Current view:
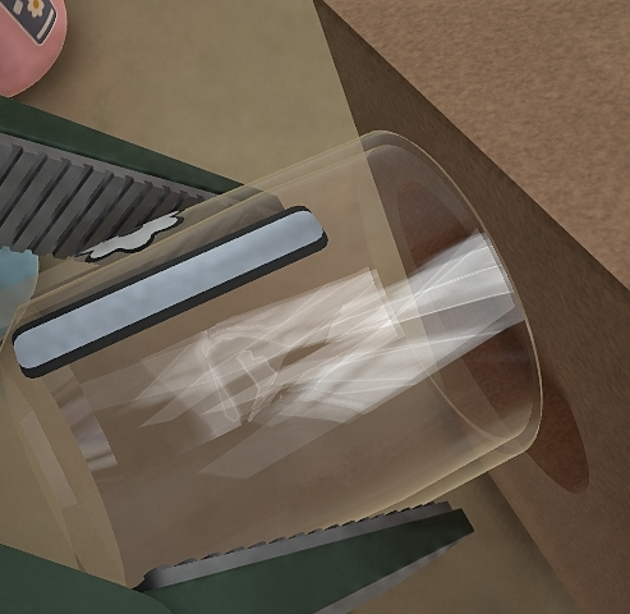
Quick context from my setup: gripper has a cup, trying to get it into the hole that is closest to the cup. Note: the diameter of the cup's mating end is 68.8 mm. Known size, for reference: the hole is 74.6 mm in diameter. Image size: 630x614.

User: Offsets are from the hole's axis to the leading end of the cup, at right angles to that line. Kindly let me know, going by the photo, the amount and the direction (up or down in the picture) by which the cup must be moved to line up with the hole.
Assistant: Down, 12.0 mm
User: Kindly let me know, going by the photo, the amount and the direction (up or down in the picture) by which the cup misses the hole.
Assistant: Up, 12.0 mm
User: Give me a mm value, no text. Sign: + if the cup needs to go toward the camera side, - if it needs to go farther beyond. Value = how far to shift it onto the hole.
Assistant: -11.4
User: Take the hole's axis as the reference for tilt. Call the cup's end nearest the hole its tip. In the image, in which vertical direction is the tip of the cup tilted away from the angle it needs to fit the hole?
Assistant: Down
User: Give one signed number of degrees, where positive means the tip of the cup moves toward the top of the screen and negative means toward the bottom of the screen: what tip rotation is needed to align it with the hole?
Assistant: 3
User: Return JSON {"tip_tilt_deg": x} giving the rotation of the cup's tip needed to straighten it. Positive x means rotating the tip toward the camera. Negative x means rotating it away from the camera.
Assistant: {"tip_tilt_deg": 10}
